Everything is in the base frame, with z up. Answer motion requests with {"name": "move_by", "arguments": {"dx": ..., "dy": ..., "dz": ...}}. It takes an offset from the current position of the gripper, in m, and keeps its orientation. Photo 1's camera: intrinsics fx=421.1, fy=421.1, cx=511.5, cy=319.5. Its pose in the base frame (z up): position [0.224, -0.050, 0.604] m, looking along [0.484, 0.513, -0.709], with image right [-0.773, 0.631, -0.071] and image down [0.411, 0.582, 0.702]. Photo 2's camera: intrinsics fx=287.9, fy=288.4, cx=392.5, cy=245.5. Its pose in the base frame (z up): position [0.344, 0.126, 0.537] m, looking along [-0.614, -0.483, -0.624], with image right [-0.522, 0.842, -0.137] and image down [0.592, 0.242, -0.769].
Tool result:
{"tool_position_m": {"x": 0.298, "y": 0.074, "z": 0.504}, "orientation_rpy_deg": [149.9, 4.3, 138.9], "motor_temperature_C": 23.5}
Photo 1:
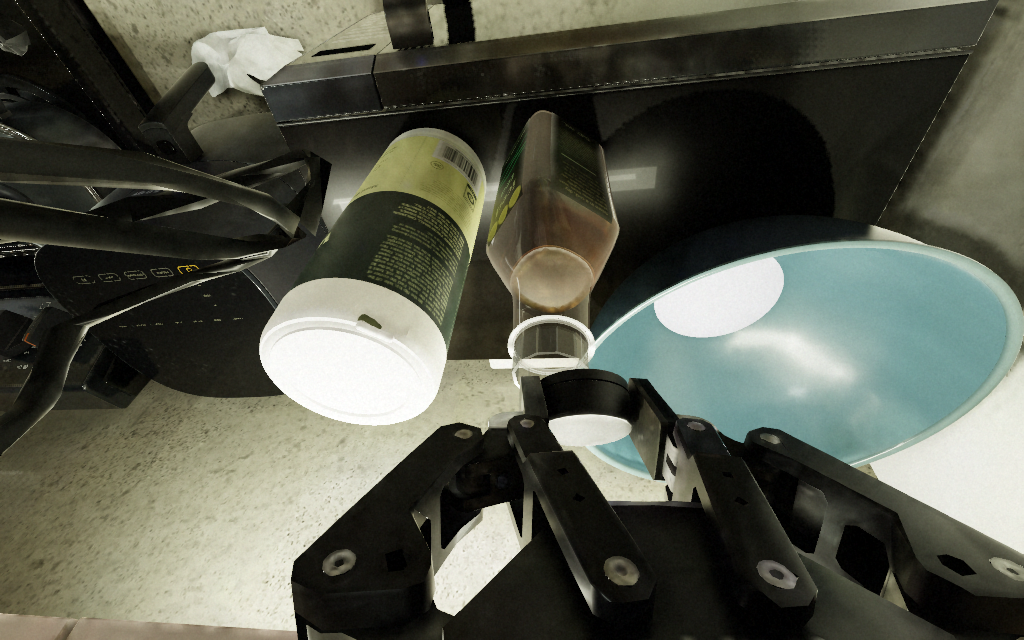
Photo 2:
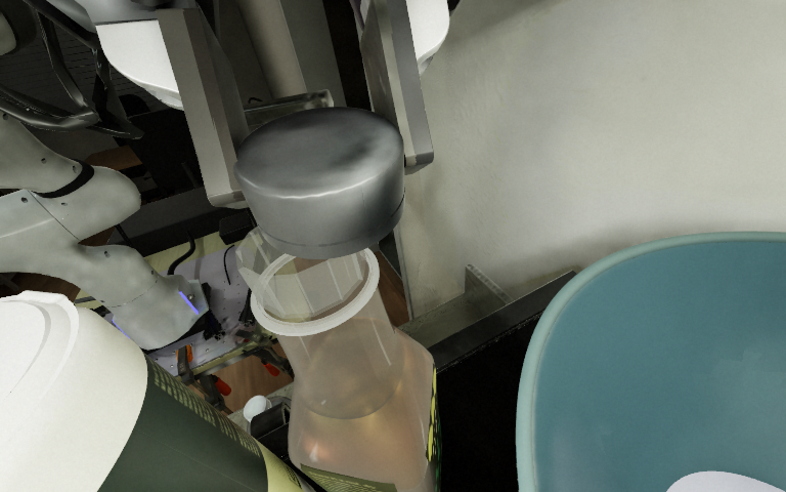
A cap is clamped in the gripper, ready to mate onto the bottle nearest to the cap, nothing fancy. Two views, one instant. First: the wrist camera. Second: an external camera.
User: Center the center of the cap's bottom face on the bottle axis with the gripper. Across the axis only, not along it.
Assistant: {"name": "move_by", "arguments": {"dx": 0.009, "dy": -0.007, "dz": 0.000}}
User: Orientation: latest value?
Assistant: [149.9, 4.3, 138.9]
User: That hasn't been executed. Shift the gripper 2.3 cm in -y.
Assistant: {"name": "move_by", "arguments": {"dx": 0.000, "dy": -0.023, "dz": 0.000}}
